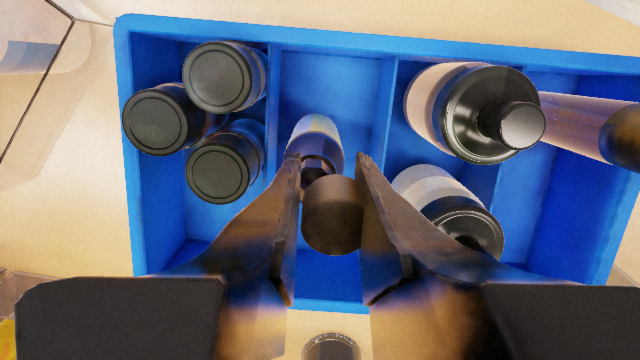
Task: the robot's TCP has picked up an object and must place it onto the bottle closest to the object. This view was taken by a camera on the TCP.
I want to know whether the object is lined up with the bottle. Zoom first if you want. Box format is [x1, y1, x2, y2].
[230, 130, 390, 290]
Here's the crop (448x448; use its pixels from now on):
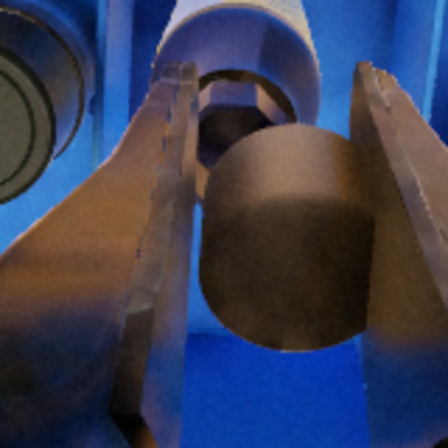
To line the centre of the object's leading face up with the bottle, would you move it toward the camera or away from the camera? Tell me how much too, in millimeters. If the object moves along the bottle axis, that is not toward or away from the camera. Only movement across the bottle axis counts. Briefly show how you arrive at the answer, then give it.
Leading end at (293, 201), bottle at (230, 160)
Gap along the axis ≈ 23.7 mm
Pushed straight on, it lands at (288, 152)
Its miss has a component of 6.6 px toward the camera
Scale that way ≈ 5.5 px/mm
Offset = 6.6 / 5.5 = 1.2 mm
So: 1.2 mm away
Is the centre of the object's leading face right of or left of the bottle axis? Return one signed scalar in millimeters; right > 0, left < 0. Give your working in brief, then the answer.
Leading end at (293, 201), bottle at (230, 160)
Gap along the axis ≈ 23.7 mm
Pushed straight on, it lands at (288, 152)
Its miss has a component of 57.8 px right
Scale that way ≈ 5.8 px/mm
Offset = 57.8 / 5.8 = 10.0 mm
So: 10.0
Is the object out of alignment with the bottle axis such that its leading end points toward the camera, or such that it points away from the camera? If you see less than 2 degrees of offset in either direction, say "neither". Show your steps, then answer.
Leading end at (293, 201)
10 mm back along its center line: (296, 240)
If it were straight, that would be at (296, 226)
The difference has a component of 14.5 px away from the camera
At about 6.56 px/mm, that's 14.5 / 6.56 = 2.2 mm
Its back end leans asin(2.2 / 10) = 13° that way, so its leading end points toward the camera
So: toward
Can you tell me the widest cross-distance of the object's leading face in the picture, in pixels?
180
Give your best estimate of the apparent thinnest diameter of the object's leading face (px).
149
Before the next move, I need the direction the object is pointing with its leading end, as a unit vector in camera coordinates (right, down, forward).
[0.00, -0.50, 0.86]
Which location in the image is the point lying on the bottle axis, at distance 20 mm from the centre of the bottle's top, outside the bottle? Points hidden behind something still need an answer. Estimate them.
(227, 201)
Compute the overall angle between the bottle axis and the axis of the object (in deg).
13
